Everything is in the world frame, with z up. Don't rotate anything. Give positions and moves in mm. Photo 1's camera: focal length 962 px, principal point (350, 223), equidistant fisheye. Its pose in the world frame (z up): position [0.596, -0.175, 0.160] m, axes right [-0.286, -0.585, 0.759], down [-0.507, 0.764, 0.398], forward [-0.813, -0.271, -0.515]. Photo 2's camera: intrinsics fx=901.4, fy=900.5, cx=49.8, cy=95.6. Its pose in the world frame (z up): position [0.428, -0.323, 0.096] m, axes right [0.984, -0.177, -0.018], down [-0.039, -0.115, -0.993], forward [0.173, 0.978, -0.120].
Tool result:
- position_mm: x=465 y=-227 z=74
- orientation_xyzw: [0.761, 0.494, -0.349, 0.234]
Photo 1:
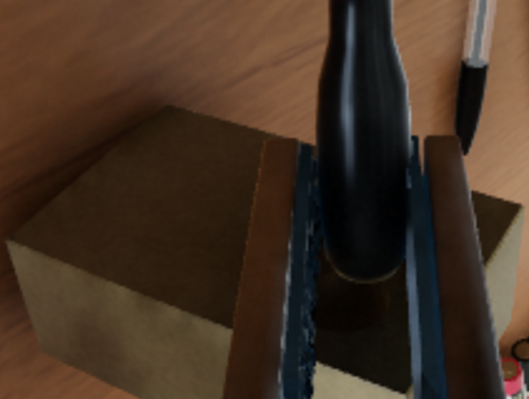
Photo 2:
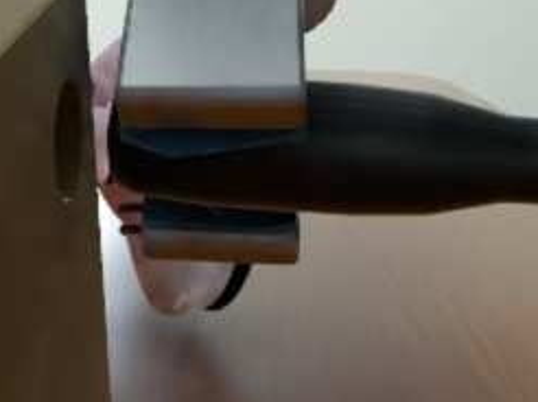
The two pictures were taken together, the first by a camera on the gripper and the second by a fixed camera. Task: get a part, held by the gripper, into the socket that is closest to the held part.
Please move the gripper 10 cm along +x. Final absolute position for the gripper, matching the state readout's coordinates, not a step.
x=565 y=-227 z=74
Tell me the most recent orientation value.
[0.761, 0.494, -0.349, 0.234]
